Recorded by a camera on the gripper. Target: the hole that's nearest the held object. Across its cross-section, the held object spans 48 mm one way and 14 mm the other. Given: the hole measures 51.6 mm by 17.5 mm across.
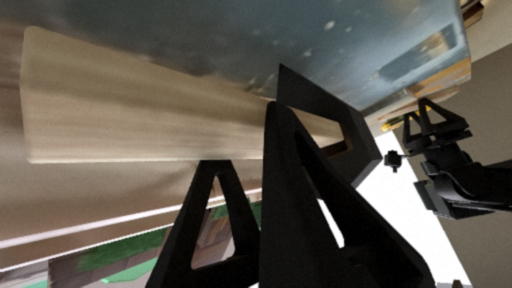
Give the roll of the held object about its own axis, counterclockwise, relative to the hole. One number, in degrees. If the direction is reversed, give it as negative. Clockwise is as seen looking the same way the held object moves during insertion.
-4
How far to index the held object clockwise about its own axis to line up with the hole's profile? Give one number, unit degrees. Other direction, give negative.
-4
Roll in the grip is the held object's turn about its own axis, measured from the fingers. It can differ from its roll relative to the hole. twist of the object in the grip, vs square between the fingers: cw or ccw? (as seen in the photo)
cw
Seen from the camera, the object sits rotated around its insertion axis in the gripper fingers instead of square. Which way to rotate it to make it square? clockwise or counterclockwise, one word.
counterclockwise
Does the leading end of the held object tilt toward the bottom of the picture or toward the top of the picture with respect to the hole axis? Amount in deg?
1° down
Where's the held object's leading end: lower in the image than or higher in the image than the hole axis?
Higher
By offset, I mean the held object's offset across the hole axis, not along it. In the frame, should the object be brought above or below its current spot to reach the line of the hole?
Below
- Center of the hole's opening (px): (312, 151)
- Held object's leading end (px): (312, 141)
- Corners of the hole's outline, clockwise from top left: (284, 152), (338, 127), (348, 149), (290, 171)
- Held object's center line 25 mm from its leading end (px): (295, 140)
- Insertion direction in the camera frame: [0.67, 0.02, 0.74]
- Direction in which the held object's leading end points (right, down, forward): [0.68, 0.04, 0.73]
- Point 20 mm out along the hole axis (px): (300, 151)
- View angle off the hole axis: 26°
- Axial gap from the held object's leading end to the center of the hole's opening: 3 mm
